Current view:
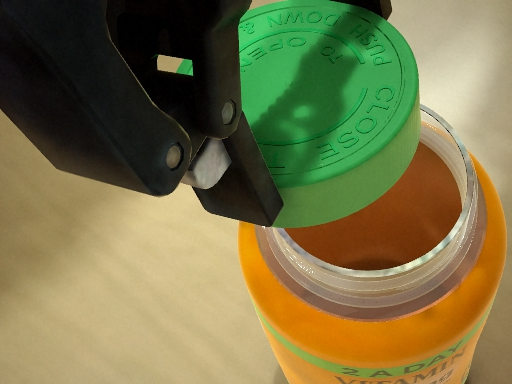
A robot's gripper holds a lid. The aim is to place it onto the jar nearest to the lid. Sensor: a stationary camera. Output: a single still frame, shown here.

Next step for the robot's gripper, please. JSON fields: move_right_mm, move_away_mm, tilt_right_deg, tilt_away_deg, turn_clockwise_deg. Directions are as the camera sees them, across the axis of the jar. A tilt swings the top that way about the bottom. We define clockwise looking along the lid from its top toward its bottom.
{"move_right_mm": 18.3, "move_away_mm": -13.2, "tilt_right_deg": 3, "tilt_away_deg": -9, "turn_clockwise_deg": 0}
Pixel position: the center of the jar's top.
(367, 178)
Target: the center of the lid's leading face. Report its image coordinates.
(298, 127)
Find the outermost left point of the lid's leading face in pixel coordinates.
(183, 143)
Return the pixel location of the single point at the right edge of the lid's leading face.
(419, 109)
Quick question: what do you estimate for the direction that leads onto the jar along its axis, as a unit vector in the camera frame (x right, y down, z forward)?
[0.14, 0.44, 0.89]
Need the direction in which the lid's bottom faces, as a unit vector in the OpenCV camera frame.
[0.19, 0.58, 0.80]
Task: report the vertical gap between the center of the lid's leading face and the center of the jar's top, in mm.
11.5 mm
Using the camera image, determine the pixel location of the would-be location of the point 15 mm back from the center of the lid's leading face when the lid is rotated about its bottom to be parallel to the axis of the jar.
(293, 99)
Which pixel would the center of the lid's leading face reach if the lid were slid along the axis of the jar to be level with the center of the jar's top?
(302, 146)
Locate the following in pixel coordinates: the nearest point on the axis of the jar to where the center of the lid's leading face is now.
(366, 159)
